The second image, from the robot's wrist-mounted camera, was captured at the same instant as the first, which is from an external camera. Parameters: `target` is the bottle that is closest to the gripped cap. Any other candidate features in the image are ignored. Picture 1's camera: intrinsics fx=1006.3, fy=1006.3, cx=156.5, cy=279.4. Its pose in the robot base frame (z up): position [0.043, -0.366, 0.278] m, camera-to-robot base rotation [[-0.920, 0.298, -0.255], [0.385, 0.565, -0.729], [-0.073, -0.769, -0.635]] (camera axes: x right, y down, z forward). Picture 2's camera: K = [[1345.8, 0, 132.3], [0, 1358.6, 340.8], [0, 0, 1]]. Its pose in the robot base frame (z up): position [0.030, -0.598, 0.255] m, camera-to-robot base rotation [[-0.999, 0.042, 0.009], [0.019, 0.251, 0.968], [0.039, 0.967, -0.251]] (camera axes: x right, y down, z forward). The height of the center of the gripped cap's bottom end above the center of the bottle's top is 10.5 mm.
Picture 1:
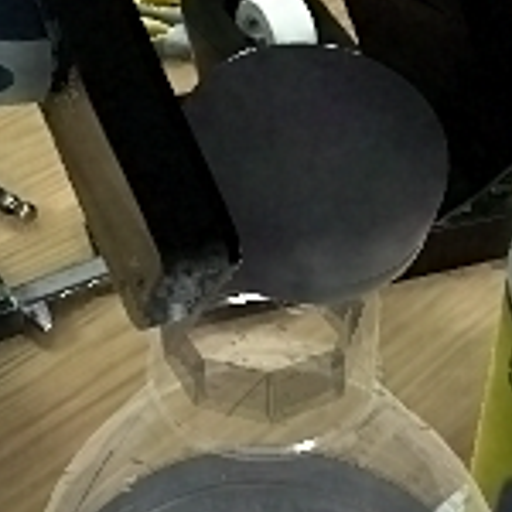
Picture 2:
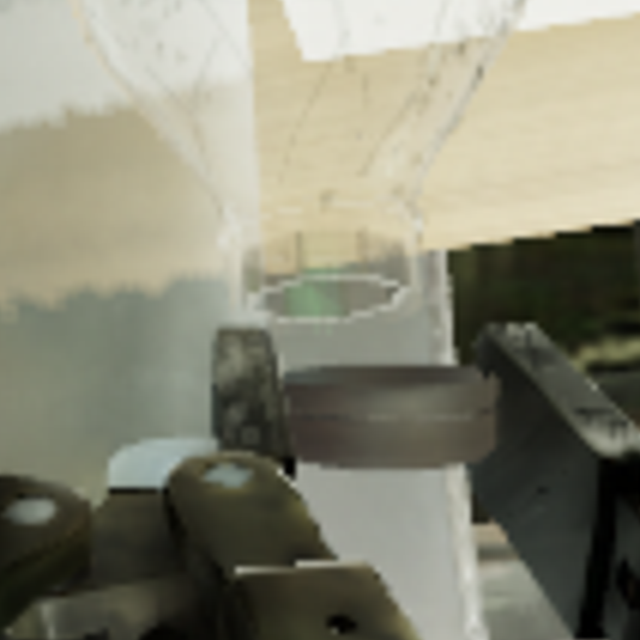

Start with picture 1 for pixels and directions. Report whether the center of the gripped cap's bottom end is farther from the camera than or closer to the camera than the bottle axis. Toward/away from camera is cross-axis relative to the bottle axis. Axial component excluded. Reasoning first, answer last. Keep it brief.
Picture 1: leading end at (298, 195), bottle at (261, 309)
Picture 2: leading end at (383, 374), bottle at (325, 300)
Let g be the gap along the axis, d the offset away from picture 1's camera, and s the offset to the right in picture 1
s ≈ 3.7 mm
In picture 1 it looks 11.5 mm out along the axis: 0.75 g + 0.66 d - 0.02 s = 11.5
In picture 2 it looks 9.4 mm out along the axis: 0.96 g - 0.22 d + 0.16 s = 9.4
Solving: g = 10.5 mm, d = 5.6 mm
=> farther
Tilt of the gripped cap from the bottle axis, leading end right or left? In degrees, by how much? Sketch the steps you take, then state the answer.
Leading end at (298, 195)
10 mm back along its center line: (315, 130)
If it were straight, that would be at (300, 108)
The difference has a component of 15.4 px right
At about 10.76 px/mm, that's 15.4 / 10.76 = 1.4 mm
Its back end leans asin(1.4 / 10) = 8° that way, so its leading end points left
=> left, 8°
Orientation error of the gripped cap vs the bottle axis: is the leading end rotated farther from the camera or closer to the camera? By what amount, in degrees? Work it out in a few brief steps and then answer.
If it were straight, the gripped cap would be seen about 55° from end-on
It's seen about 38° from end-on
Its back end leans 55 - 38 = 17° closer to the camera, so its leading end points farther from the camera
=> farther, 17°
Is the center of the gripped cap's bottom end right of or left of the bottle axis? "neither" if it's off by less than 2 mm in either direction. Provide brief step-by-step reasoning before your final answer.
Leading end at (298, 195), bottle at (261, 309)
Gap along the axis ≈ 10.5 mm
Pushed straight on, it lands at (296, 275)
Its miss has a component of 34.7 px right
Scale that way ≈ 9.5 px/mm
Offset = 34.7 / 9.5 = 3.7 mm
=> right
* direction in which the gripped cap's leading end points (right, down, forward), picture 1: [-0.04, 0.53, 0.85]
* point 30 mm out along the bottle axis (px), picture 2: (343, 544)
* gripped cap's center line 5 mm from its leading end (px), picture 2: (384, 416)
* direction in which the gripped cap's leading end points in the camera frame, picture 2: [-0.03, -1.00, -0.08]
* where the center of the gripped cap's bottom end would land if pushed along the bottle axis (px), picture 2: (376, 290)
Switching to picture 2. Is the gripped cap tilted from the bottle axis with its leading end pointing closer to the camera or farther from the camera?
closer
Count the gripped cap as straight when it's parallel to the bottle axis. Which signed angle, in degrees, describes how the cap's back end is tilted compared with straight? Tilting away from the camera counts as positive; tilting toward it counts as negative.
+19°
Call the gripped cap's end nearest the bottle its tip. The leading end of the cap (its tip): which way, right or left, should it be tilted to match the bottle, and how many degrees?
Left, 4°
